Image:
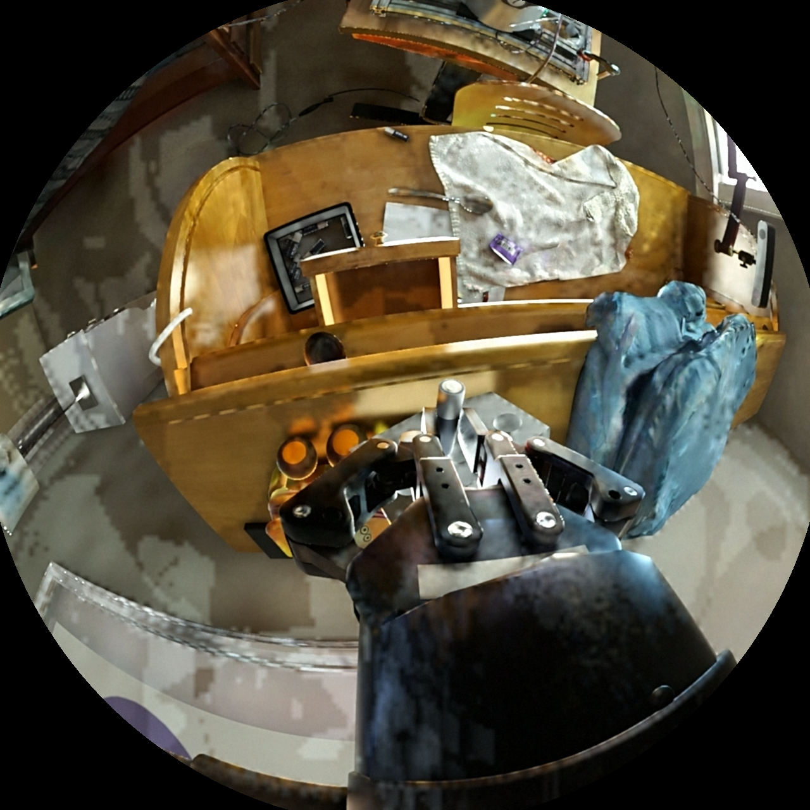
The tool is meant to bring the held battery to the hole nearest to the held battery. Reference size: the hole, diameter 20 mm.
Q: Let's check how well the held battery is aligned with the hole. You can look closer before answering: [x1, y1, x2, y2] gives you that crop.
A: [400, 390, 500, 490]
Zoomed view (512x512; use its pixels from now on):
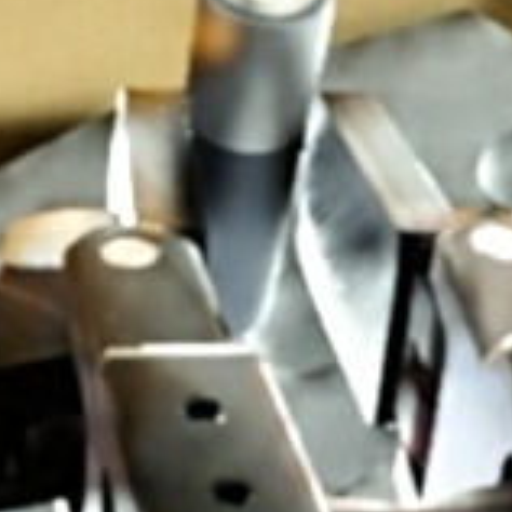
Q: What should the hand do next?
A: Swing the held battery's back end 16° left and 6° farther from the camera, pivoting on its leading end. Move the held battery 12.8 mm right and 2.3 mm closer to the camera. Then guide it straight in.
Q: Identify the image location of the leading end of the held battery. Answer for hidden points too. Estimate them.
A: [213, 300]
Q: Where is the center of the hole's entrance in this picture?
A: [321, 313]
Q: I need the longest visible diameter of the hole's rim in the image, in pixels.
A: 160 px
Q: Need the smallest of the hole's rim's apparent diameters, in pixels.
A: 113 px
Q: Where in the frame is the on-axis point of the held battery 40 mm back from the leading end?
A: [254, 53]
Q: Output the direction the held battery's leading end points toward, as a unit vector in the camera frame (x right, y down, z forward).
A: [-0.02, 0.76, 0.65]
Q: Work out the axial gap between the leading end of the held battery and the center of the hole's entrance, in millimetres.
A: 4.0 mm
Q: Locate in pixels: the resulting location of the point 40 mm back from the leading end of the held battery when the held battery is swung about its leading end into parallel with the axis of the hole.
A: [149, 40]
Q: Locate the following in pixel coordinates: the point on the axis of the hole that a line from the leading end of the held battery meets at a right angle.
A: [317, 291]
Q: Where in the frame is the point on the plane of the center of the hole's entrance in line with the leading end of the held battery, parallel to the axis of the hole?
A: [218, 321]
